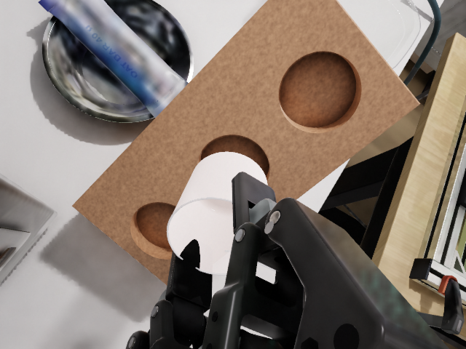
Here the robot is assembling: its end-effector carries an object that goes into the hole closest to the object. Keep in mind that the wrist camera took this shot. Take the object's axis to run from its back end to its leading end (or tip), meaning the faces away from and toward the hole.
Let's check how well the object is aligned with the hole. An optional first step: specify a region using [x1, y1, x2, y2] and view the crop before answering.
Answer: [120, 70, 290, 240]
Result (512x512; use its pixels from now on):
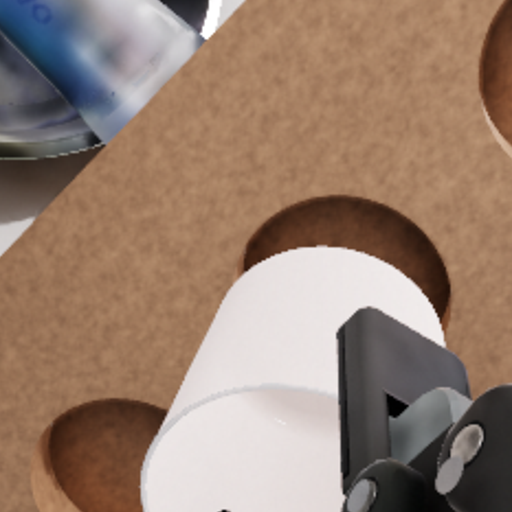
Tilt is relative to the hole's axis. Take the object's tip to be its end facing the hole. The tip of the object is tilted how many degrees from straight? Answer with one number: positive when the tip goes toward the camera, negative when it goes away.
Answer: +10°
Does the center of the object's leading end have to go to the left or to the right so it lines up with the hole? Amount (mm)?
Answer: right, 0.1 mm
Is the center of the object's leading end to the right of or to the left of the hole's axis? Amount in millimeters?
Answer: left, 0.1 mm
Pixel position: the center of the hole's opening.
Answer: (340, 301)
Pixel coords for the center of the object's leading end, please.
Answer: (330, 341)
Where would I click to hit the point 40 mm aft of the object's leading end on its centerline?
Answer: (299, 477)
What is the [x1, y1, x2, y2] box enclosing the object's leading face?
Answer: [221, 243, 442, 429]
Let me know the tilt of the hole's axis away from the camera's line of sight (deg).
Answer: 22 degrees
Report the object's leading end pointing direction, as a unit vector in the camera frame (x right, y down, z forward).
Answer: [0.12, -0.53, 0.84]
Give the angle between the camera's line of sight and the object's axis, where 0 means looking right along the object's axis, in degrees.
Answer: 34 degrees
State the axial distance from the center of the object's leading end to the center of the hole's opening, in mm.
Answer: 22.0 mm
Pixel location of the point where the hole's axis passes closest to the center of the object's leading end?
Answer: (330, 343)
